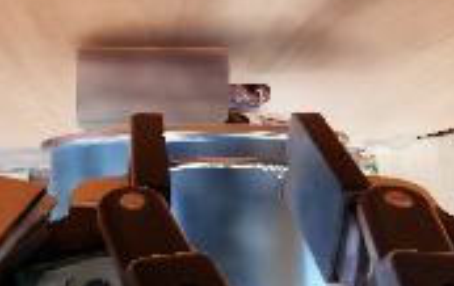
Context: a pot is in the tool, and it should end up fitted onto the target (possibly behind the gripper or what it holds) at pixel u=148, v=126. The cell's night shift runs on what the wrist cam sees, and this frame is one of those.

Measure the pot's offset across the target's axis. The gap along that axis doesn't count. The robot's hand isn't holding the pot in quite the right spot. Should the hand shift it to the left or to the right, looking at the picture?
It should shift it to the left.
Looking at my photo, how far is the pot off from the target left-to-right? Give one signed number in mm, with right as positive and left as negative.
+13.6 mm
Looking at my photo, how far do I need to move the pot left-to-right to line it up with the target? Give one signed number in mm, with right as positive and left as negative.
-13.6 mm
